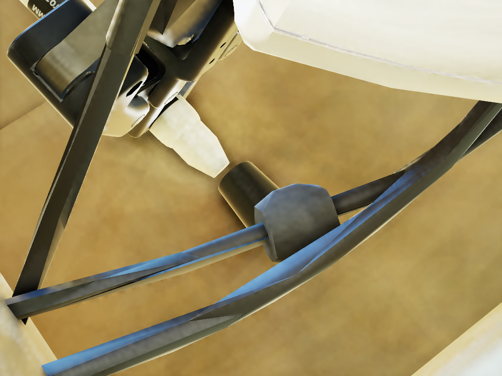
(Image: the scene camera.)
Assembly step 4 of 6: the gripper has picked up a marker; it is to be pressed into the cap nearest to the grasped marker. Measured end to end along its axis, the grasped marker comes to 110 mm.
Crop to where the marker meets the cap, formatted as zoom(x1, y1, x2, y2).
zoom(140, 100, 270, 230)
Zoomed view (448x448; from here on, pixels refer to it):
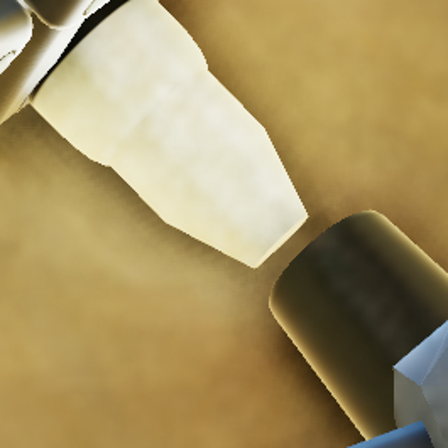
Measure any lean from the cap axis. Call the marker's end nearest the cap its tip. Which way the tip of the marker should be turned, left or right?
It should be turned to the left.
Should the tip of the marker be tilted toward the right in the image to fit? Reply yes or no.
no
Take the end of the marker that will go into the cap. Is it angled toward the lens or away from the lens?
Away from the lens
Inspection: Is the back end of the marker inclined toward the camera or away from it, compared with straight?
The back end is inclined 15° toward the camera.
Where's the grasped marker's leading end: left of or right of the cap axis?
left
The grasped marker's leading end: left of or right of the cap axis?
left
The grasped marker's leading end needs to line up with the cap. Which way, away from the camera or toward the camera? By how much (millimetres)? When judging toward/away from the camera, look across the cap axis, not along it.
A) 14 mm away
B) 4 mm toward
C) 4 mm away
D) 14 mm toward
B
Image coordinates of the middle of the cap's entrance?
(326, 263)
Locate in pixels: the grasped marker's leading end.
(281, 242)
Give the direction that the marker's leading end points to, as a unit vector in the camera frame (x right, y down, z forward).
[0.70, 0.71, -0.04]
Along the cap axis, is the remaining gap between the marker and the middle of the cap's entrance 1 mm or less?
no
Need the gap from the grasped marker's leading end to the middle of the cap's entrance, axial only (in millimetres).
6 mm
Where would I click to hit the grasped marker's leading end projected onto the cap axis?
(286, 219)
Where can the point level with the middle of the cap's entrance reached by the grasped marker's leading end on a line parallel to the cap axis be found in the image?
(320, 285)
